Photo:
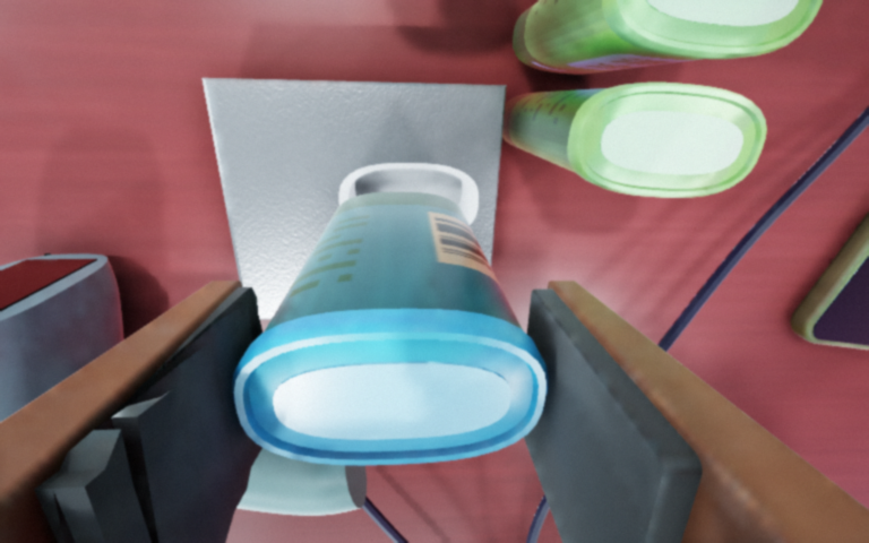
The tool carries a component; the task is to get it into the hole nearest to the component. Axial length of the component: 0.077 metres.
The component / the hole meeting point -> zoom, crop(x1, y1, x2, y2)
crop(170, 90, 550, 470)
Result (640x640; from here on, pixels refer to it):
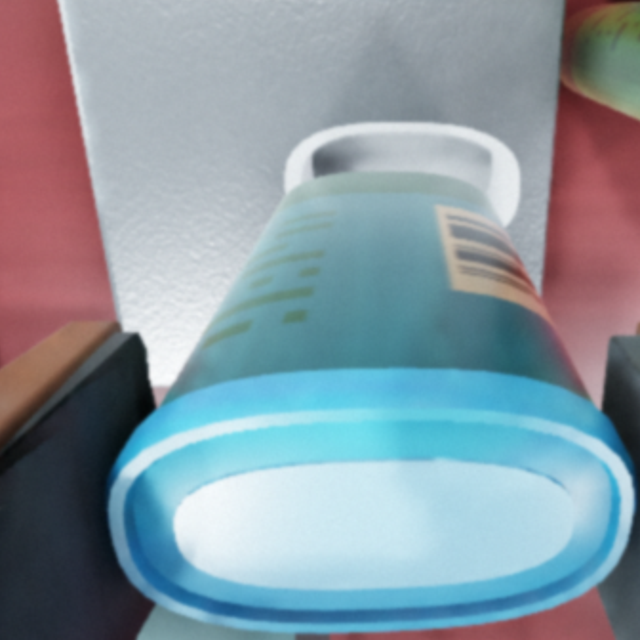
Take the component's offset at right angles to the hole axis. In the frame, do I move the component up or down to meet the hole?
up
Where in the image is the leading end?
[387, 230]
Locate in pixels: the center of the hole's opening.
[403, 188]
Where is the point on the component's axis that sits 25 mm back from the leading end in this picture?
[386, 280]
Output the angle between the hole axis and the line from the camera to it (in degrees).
14 deg
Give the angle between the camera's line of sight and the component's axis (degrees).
17 deg
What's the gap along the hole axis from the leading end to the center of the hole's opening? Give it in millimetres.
Hard to tell from nearly end-on: roughly 10 to 25 mm. A look from the side would settle it.
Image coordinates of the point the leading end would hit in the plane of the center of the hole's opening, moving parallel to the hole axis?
[388, 205]
